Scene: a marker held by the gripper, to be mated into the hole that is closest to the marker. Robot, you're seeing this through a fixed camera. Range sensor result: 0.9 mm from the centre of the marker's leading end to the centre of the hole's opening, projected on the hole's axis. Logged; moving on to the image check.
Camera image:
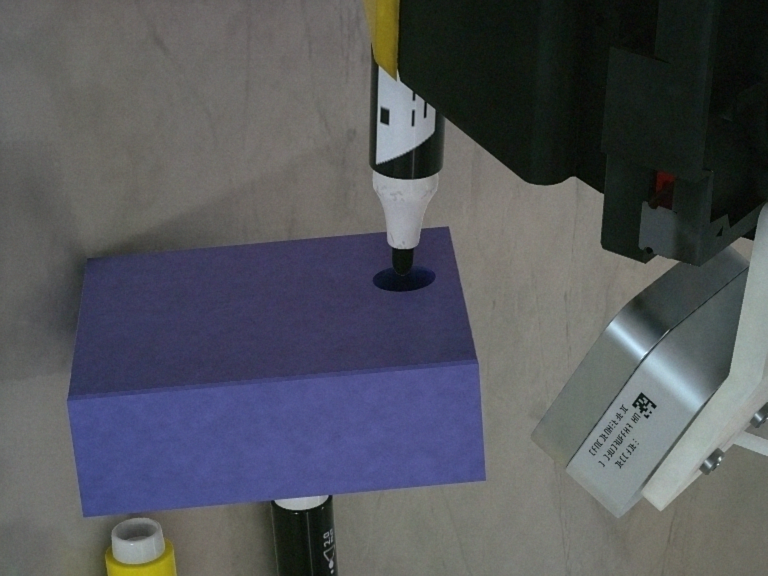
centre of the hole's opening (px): (404, 278)
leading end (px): (402, 274)
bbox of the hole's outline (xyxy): [372, 265, 435, 291]
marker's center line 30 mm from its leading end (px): (406, 145)
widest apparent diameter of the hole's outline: 64 px
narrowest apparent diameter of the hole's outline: 26 px
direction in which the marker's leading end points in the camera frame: [-0.03, 0.87, 0.49]
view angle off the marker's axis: 61°
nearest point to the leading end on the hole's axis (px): (403, 274)
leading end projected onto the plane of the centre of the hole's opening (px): (402, 278)
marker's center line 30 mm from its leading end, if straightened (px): (391, 140)
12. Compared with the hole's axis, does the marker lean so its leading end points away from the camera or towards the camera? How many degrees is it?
away, 5°
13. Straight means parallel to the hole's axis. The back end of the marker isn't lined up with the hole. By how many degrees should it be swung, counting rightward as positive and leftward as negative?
-6°
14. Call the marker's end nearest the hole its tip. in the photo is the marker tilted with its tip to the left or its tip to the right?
left
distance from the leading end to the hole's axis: 0.4 mm
